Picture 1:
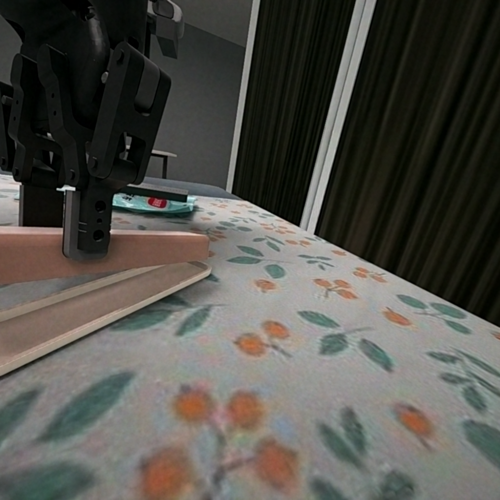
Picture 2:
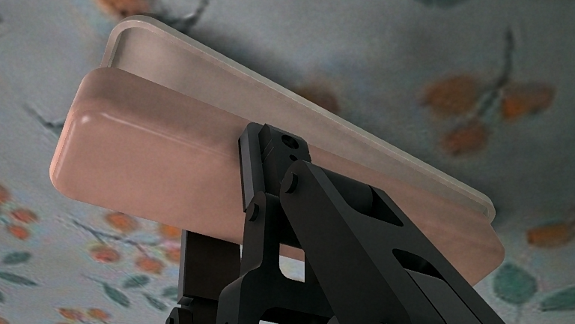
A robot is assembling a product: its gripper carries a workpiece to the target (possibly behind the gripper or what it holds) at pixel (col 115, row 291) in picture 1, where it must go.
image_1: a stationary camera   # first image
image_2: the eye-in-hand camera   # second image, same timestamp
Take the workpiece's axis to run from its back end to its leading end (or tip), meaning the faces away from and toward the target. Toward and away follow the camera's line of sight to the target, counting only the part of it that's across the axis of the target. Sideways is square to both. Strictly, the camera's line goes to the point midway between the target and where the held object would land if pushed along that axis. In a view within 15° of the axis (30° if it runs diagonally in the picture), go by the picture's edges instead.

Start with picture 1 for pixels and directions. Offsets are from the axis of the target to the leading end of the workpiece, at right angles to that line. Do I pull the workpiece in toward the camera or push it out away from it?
Pull it in toward the camera, 1.4 mm.
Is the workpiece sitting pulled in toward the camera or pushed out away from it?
Pushed out away from the camera, 1.4 mm.
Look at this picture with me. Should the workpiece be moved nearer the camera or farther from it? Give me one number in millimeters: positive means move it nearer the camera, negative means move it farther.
+1.4 mm
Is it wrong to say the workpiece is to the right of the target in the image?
Yes
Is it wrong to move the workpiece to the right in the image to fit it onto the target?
No
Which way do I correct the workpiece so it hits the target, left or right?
right
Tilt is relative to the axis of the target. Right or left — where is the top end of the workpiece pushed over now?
It is pushed over to the right.
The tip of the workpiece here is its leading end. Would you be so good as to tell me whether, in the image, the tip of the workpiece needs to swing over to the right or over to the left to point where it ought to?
It needs to swing 3° over to the right.
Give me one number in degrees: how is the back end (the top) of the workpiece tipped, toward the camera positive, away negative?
-13°
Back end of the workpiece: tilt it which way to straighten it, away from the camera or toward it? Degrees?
Toward the camera, 13°
